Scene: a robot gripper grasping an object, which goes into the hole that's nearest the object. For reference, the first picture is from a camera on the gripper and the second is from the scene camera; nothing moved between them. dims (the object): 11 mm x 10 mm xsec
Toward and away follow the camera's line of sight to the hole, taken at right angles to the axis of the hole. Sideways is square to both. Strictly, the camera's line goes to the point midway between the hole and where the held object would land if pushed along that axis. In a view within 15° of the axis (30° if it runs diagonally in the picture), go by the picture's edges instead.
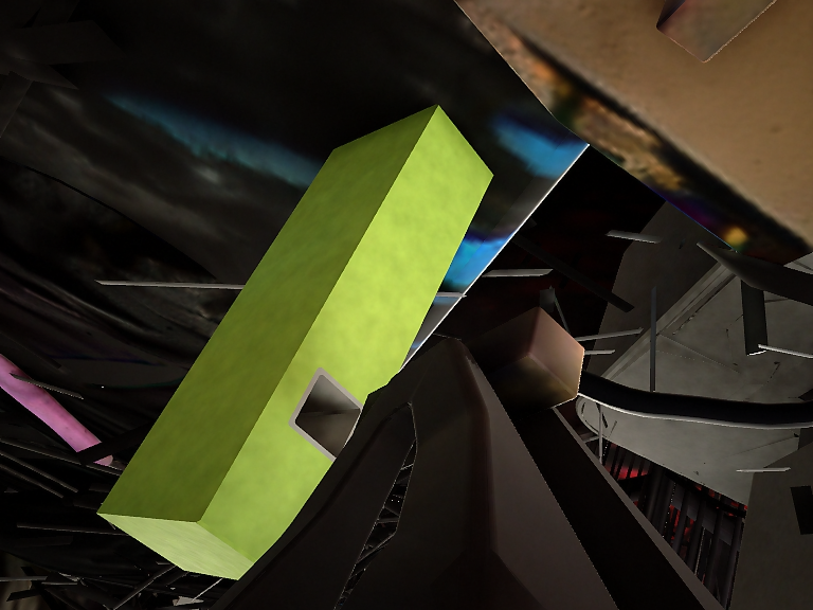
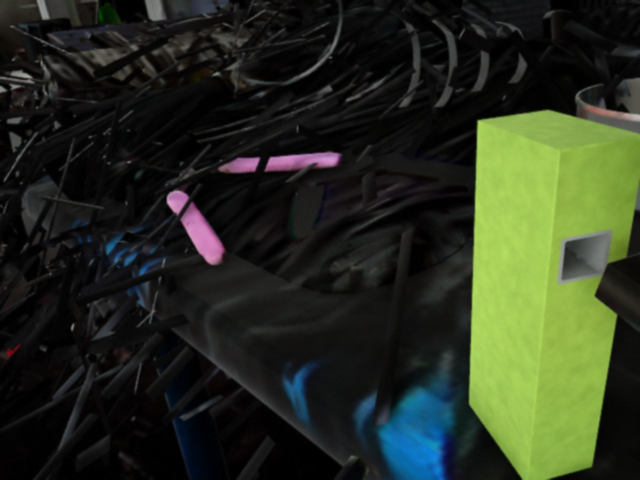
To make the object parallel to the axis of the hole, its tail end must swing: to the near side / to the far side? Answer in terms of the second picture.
near side
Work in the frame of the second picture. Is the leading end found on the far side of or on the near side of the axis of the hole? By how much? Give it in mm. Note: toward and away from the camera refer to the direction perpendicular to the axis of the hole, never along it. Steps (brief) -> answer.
The second picture: leading end at (617, 274), hole at (584, 257)
The first picture: leading end at (381, 432), hole at (329, 416)
Let g be the gap along the axis, d the offset away from the second picture's camera, and s the offset downward in the second picture
s ≈ -0.6 mm
In the second picture it looks 7.7 mm out along the axis: 0.72 g + 0.69 d = 7.7
In the first picture it looks 3.5 mm across the axis (down is positive): -0.96 d - 0.27 s = 3.5
Solving: g = 14.0 mm, d = -3.5 mm
=> near side, 3.5 mm
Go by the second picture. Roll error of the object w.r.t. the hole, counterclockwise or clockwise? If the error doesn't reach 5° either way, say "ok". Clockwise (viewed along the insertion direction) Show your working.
Across its leading end, its midline runs from (610, 290) to (624, 256)
Matched to the hole, that would run from (610, 290) to (624, 257)
So it's rolled about 2° clockwise
=> ok
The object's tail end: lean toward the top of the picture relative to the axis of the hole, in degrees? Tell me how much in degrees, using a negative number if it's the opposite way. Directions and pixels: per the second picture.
-4
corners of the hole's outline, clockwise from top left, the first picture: (320, 372), (361, 410), (337, 459), (293, 422)
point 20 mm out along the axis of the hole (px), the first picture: (402, 410)
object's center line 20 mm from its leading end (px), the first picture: (460, 395)
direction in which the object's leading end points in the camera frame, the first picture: [-0.65, 0.40, 0.65]
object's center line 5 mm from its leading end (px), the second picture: (635, 287)
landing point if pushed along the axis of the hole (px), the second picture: (577, 250)
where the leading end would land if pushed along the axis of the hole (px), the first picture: (331, 434)
